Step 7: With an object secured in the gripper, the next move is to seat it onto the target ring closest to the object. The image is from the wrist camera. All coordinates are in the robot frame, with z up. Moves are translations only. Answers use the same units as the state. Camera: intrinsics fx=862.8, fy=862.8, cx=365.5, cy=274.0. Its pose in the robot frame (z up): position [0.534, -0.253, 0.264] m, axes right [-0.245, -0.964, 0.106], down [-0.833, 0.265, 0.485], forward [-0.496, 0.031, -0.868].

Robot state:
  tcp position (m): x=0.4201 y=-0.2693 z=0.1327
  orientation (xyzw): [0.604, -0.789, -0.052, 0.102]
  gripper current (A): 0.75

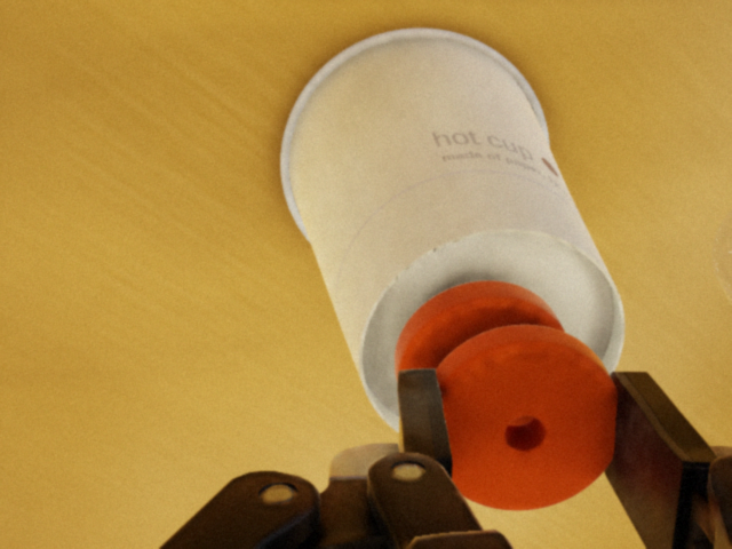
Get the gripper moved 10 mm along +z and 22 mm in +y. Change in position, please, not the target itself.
x=0.0000 y=0.0220 z=0.0100
